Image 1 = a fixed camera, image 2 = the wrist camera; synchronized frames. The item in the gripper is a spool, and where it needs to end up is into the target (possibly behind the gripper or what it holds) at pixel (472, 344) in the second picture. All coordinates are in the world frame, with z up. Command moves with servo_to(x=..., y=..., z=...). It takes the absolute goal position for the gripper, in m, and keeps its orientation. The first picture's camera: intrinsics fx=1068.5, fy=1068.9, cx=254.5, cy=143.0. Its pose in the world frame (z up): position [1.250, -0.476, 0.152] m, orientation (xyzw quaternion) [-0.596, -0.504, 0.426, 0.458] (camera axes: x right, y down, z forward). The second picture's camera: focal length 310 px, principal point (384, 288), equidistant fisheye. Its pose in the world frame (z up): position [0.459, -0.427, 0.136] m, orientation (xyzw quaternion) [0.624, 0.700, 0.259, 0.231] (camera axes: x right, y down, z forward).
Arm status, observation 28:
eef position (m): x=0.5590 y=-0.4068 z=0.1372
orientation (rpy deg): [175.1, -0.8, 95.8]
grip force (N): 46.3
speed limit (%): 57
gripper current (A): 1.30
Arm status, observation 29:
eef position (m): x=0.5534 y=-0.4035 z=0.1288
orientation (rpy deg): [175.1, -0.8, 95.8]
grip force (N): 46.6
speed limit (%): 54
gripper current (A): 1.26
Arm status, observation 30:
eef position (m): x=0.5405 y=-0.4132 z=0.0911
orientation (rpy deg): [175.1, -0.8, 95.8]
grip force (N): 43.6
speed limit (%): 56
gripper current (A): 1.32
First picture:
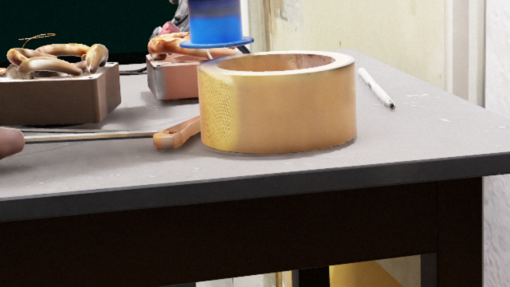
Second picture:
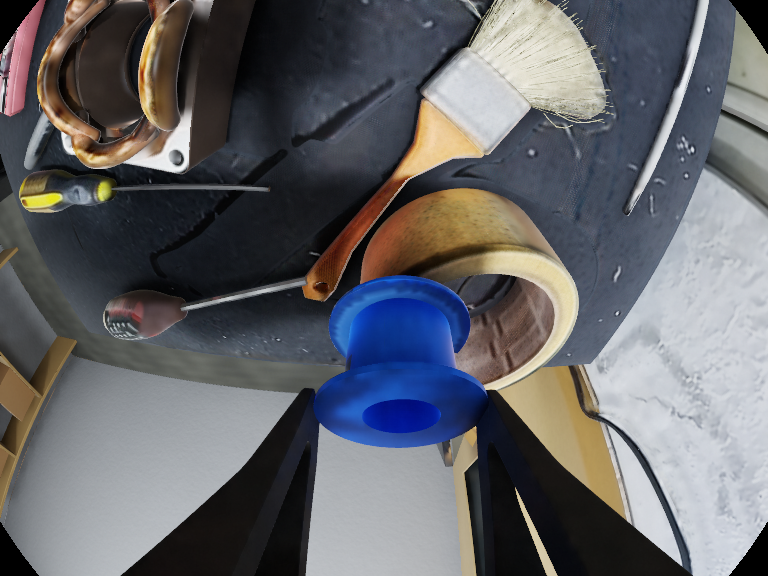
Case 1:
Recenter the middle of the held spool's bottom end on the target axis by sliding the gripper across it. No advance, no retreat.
servo_to(x=0.5600, y=-0.3766, z=0.0911)

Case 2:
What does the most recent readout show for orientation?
[175.1, -0.8, 95.8]
